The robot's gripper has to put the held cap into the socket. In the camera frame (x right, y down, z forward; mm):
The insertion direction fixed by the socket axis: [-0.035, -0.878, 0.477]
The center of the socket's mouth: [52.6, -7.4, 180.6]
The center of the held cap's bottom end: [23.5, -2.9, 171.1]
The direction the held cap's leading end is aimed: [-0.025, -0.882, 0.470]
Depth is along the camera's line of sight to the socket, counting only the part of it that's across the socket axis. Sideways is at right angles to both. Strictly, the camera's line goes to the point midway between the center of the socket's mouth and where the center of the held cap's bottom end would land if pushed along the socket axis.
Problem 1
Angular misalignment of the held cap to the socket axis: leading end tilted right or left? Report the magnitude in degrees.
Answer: right, 1°
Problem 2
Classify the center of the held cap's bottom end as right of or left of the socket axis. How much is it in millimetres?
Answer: left, 26.7 mm
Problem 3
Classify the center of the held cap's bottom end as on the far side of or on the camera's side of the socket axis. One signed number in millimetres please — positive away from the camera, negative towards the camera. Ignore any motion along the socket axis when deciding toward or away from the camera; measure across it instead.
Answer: -13.7
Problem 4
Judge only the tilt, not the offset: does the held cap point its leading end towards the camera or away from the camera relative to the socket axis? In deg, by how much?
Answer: 0°
